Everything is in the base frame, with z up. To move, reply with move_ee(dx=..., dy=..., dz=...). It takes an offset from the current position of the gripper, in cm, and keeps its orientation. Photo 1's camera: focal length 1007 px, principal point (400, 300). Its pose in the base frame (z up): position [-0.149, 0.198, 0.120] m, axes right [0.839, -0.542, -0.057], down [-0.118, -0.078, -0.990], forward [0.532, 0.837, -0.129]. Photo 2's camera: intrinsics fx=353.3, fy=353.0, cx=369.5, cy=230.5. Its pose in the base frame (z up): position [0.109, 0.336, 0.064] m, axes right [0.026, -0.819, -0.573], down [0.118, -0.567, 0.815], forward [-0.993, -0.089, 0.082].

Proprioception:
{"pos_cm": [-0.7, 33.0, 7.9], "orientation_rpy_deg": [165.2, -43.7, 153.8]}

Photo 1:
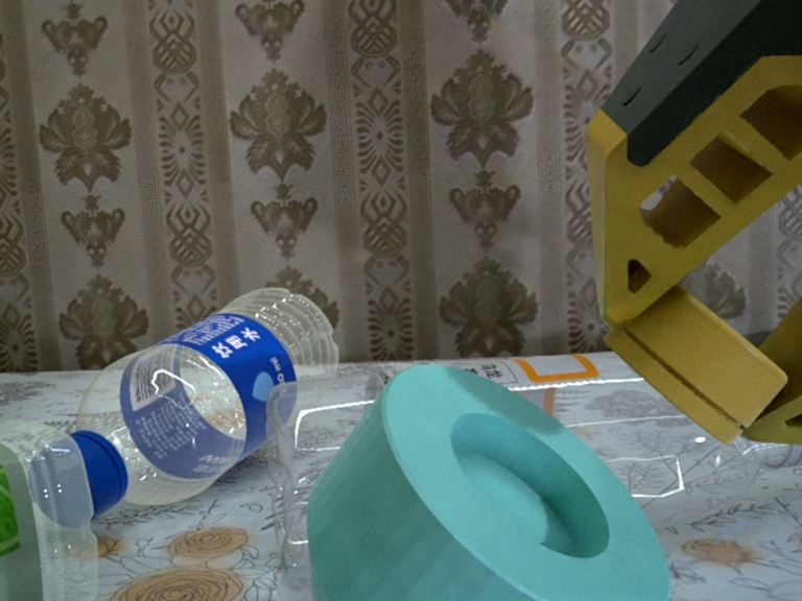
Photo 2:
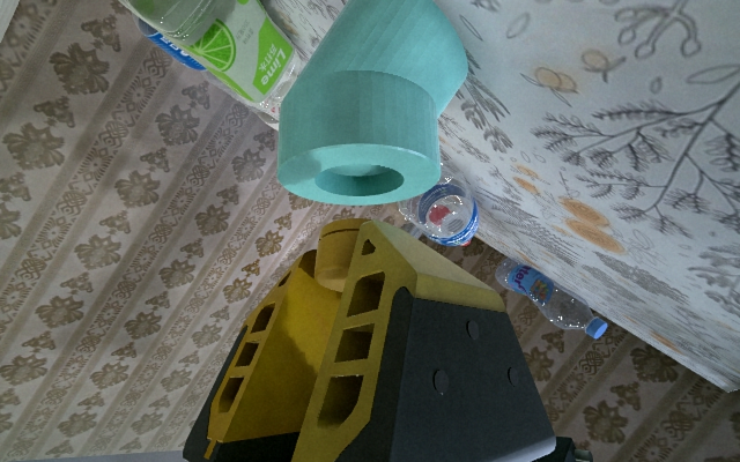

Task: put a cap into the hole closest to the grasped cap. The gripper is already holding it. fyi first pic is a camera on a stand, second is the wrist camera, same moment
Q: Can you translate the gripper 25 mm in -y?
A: move_ee(dx=0.0, dy=-2.5, dz=0.0)
